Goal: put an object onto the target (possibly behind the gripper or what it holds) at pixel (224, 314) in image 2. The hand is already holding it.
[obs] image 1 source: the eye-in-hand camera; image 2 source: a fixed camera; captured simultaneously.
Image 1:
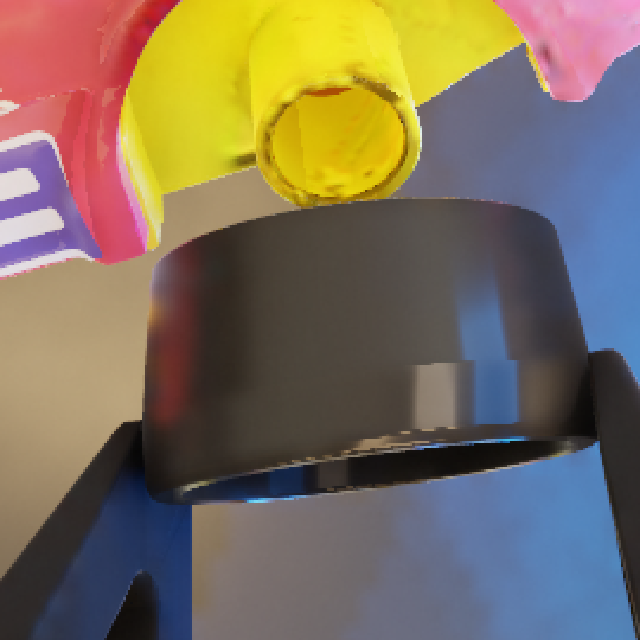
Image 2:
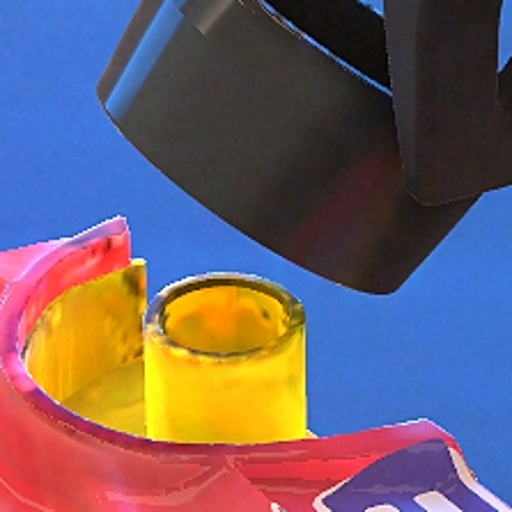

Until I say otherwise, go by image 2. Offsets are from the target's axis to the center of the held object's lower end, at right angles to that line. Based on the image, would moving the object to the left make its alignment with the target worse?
No
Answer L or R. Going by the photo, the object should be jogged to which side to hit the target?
L
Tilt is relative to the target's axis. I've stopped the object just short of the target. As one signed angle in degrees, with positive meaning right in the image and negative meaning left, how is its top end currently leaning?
34.6°
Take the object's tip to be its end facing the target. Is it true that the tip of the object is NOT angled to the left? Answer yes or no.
no
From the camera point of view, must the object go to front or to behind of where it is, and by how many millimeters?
To front, 2 mm
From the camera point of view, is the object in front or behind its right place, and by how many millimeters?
Behind, 2 mm
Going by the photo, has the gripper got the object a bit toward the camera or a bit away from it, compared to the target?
A bit away from the camera, 2 mm.
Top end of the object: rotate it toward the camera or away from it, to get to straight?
Toward
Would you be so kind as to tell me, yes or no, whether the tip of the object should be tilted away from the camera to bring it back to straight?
Yes
